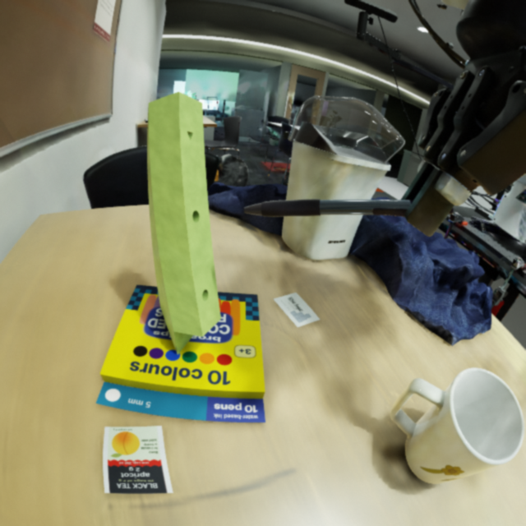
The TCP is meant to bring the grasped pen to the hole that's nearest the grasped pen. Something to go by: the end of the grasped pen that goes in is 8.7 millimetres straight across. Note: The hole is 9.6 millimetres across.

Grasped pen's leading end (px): (244, 210)
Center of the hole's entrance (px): (196, 216)
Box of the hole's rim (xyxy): [192, 210, 199, 222]
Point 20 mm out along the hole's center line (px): (218, 215)
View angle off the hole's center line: 57°
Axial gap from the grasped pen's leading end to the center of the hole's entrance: 41.7 mm
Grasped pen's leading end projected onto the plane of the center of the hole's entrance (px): (194, 213)
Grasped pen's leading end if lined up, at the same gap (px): (245, 213)
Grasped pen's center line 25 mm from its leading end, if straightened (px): (278, 208)

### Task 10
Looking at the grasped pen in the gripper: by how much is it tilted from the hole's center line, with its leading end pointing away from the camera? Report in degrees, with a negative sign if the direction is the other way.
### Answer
0
